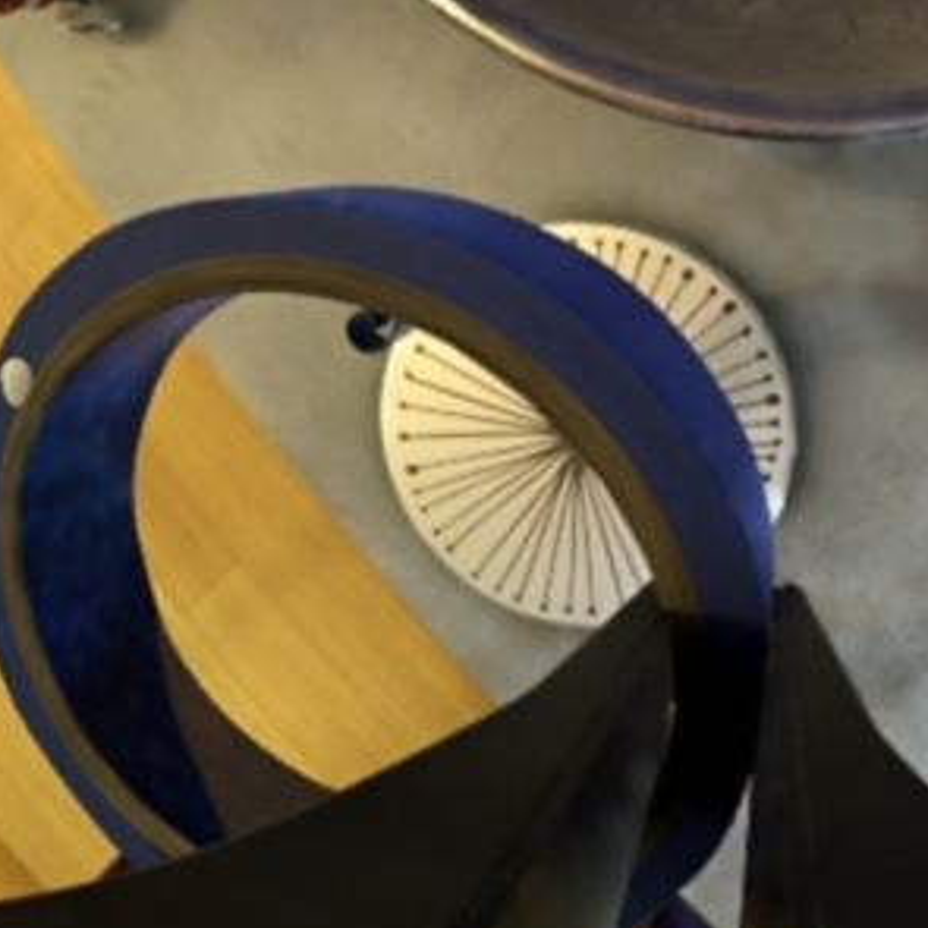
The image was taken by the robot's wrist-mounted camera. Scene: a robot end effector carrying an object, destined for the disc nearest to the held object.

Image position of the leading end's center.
[381, 571]

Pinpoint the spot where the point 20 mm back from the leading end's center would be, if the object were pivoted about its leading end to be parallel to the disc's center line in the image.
[311, 637]

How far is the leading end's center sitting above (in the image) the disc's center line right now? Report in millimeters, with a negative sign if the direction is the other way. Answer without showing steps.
+13.5

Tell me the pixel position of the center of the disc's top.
[578, 434]

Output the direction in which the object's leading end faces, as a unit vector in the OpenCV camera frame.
[0.25, -0.12, 0.96]

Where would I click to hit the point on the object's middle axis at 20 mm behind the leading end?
[311, 643]

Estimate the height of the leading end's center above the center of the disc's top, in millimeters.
124.5 mm

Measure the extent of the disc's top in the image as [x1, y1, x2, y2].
[378, 221, 793, 626]

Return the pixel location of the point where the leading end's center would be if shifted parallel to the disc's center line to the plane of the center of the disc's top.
[581, 380]

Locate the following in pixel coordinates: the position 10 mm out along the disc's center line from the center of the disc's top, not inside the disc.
[570, 445]

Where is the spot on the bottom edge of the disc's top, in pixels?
[576, 629]

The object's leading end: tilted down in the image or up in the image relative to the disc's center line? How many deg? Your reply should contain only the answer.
up, 2°

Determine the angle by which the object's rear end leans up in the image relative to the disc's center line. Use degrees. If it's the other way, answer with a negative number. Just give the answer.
-2

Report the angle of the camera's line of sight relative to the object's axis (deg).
33°
